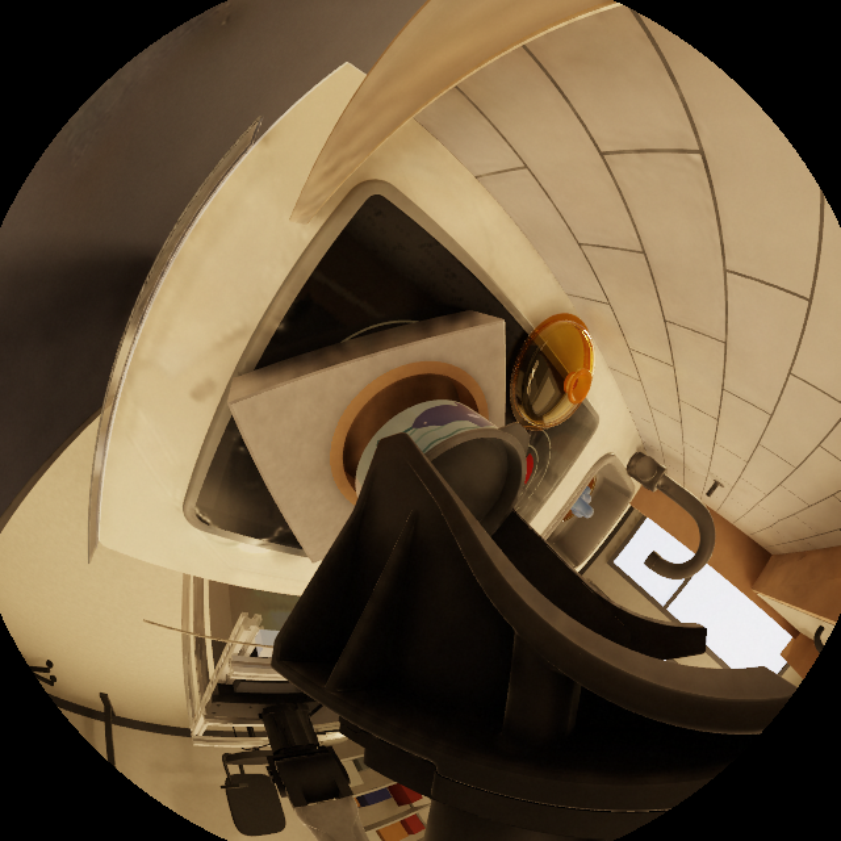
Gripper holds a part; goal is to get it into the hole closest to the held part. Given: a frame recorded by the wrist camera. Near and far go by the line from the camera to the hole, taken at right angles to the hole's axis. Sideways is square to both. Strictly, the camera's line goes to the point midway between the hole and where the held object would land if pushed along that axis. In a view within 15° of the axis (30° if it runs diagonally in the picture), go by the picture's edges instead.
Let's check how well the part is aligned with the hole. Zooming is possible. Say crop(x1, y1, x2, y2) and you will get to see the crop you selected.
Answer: crop(220, 310, 500, 590)
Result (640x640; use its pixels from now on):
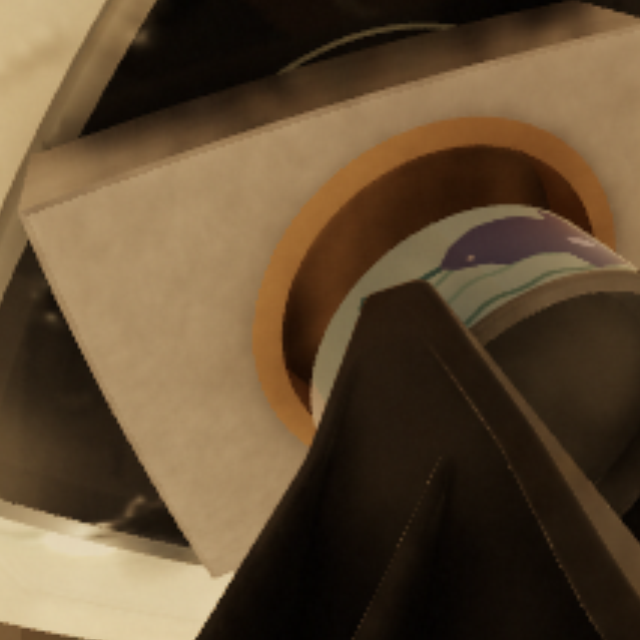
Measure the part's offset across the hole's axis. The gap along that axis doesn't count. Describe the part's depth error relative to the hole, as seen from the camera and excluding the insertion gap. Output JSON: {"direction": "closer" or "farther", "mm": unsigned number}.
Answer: {"direction": "farther", "mm": 5.6}
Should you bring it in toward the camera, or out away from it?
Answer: In toward the camera
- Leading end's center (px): [473, 363]
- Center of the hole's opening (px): [452, 313]
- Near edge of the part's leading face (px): [379, 258]
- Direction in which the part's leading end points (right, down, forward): [-0.47, -0.42, 0.78]
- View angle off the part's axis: 45°
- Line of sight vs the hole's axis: 41°
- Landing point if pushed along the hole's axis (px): [453, 340]
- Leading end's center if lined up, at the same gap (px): [472, 335]
